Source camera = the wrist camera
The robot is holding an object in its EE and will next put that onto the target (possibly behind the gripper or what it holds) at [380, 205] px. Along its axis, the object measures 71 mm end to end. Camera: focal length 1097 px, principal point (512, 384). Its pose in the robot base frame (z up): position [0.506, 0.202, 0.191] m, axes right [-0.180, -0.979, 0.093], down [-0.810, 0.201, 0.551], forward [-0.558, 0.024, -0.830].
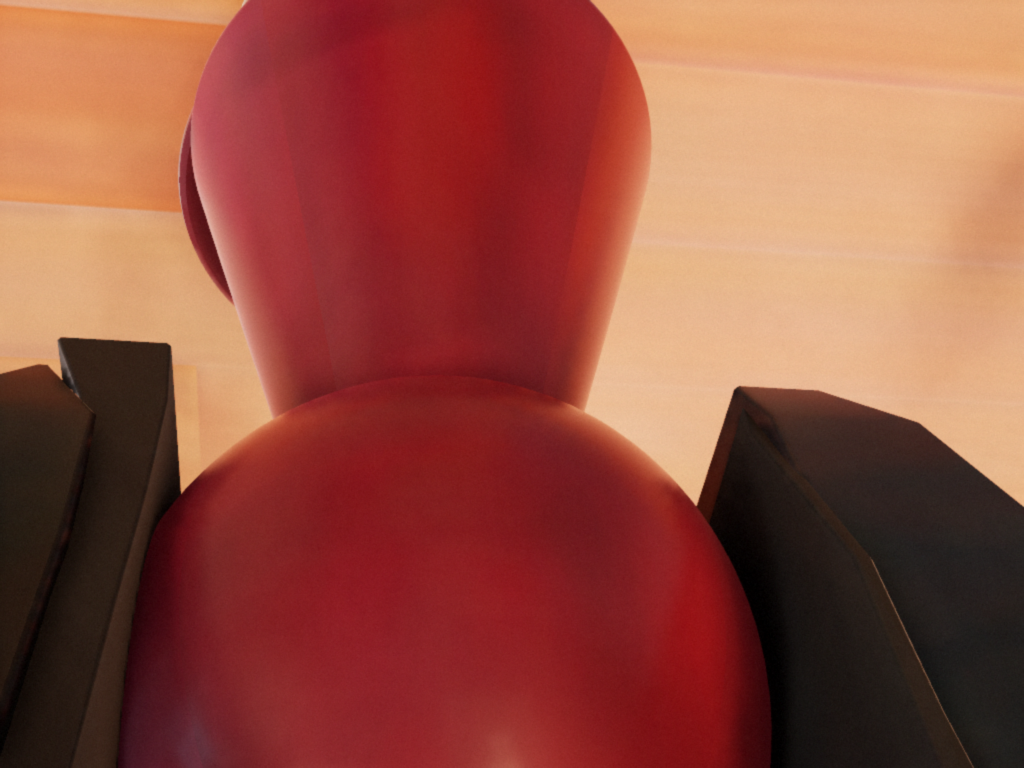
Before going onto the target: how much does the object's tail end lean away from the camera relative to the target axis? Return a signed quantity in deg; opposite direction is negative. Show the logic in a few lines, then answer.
Leading end at (425, 159)
50 mm back along its center line: (437, 628)
If it were straight, that would be at (453, 554)
The difference has a component of 77.8 px farther from the camera
At about 14.73 px/mm, that's 77.8 / 14.73 = 5.3 mm
Its tail end leans asin(5.3 / 50) = 6° that way, so its leading end points closer to the camera
=> 6
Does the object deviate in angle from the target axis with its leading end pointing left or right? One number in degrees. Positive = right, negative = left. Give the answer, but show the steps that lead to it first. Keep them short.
Leading end at (425, 159)
50 mm back along its center line: (437, 628)
If it were straight, that would be at (453, 554)
The difference has a component of 15.7 px left
At about 20.21 px/mm, that's 15.7 / 20.21 = 0.8 mm
Its tail end leans asin(0.8 / 50) = 1° that way, so its leading end points right
=> 1
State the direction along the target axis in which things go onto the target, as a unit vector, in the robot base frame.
[0.00, 0.00, -1.00]
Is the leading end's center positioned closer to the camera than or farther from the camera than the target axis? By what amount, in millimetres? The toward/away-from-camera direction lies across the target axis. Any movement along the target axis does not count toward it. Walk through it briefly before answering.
Leading end at (425, 159), target at (380, 205)
Gap along the axis ≈ 15.6 mm
Pushed straight on, it lands at (420, 98)
Its miss has a component of 107.2 px closer to the camera
Scale that way ≈ 9.46 px/mm
Offset = 107.2 / 9.46 = 11.3 mm
=> closer, 11.3 mm
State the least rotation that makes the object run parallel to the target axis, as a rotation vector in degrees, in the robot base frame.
[2, 6, 0]
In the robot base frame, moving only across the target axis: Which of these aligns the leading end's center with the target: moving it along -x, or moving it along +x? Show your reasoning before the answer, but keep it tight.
Move right ≈ -4.3 mm, along [-0.22, -0.98, 0.00]
Move farther from the camera ≈ 11.3 mm, along [-0.98, 0.22, 0.00]
x: -4.3 × -0.22 + 11.3 × -0.98 = -10.1 mm
=> -x
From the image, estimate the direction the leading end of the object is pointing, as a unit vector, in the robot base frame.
[0.10, -0.04, -0.99]
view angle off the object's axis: 28°
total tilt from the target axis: 6°
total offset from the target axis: 12.1 mm
